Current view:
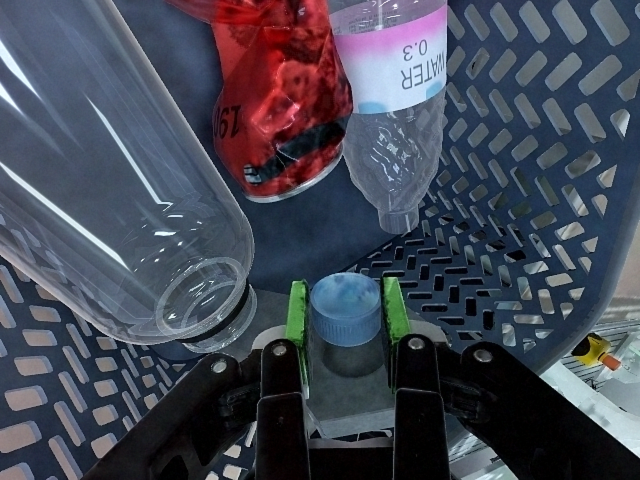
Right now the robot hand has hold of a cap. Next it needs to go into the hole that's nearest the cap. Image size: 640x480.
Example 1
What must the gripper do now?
Swing the cap's back end 10° left and 5° toward the camera, pivoting on its leading end. Move the cap 2 mm away from the camera. Then slide it straight in.
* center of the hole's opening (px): [354, 344]
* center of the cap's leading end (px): [347, 322]
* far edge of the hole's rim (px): [346, 316]
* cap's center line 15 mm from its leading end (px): [346, 296]
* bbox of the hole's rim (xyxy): [318, 315, 391, 377]
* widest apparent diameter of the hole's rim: 73 px
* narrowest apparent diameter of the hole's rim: 62 px
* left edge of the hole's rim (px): [319, 353]
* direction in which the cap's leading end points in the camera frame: [0.07, 0.84, 0.54]
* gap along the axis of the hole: 20 mm
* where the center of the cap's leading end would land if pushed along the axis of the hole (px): [354, 348]
